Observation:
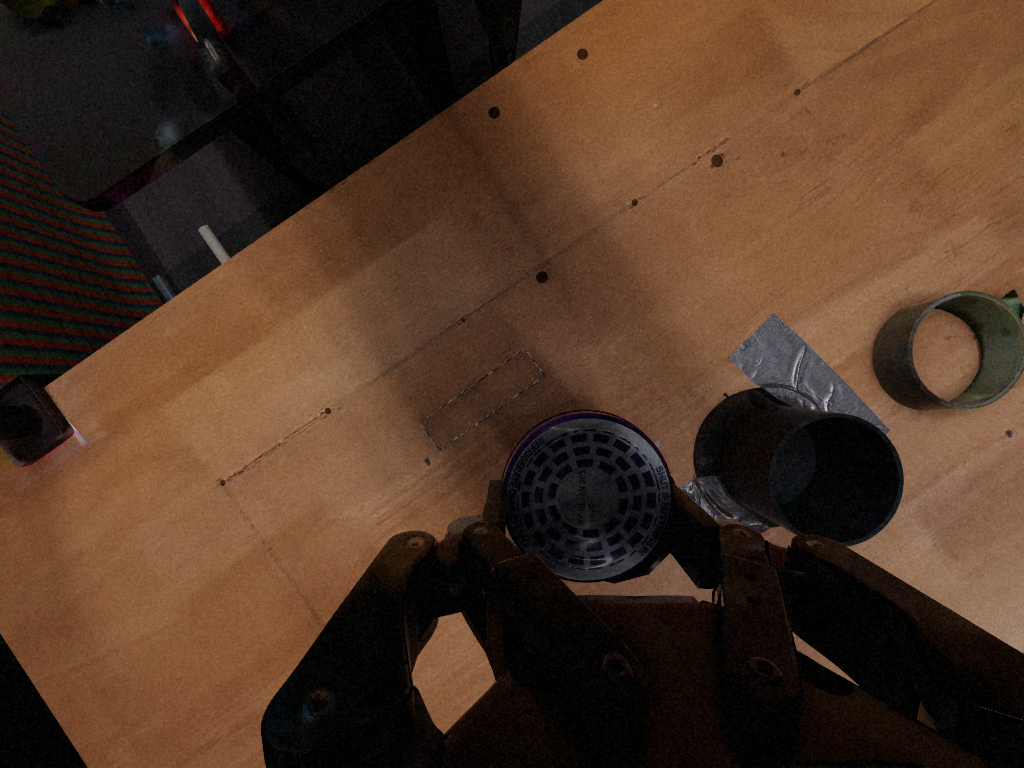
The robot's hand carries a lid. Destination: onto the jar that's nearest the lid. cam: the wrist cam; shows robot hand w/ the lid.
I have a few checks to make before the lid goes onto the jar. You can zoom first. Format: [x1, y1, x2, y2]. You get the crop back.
[430, 320, 750, 640]
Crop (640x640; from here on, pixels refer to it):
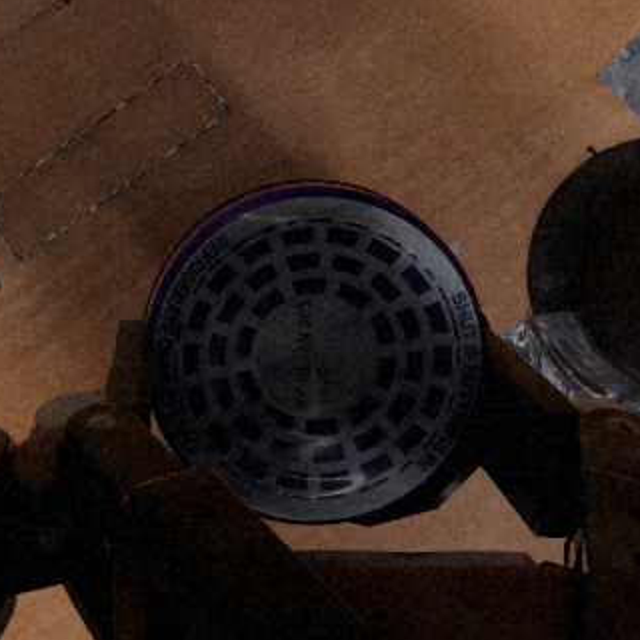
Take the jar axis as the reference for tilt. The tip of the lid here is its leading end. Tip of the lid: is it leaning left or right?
Left.
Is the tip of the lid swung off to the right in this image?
No.
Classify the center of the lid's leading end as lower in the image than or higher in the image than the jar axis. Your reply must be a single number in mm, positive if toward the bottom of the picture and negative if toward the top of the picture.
-13.6
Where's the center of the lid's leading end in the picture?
(307, 343)
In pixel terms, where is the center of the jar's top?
(366, 388)
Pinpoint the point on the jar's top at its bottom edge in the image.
(366, 527)
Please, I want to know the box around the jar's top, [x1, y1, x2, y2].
[228, 251, 505, 525]
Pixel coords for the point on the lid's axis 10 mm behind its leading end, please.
(317, 361)
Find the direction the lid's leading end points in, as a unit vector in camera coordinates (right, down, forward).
[-0.01, -0.05, 1.00]
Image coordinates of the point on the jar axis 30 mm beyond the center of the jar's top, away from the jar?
(406, 447)
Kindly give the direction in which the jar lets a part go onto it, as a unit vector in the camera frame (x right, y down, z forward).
[0.02, -0.01, 1.00]
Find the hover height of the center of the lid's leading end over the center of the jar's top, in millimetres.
13.3 mm
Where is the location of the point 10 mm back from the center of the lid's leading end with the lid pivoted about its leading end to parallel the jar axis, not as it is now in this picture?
(315, 358)
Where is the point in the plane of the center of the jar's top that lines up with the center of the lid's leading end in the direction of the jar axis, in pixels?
(297, 326)
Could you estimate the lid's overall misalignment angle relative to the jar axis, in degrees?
3.4°
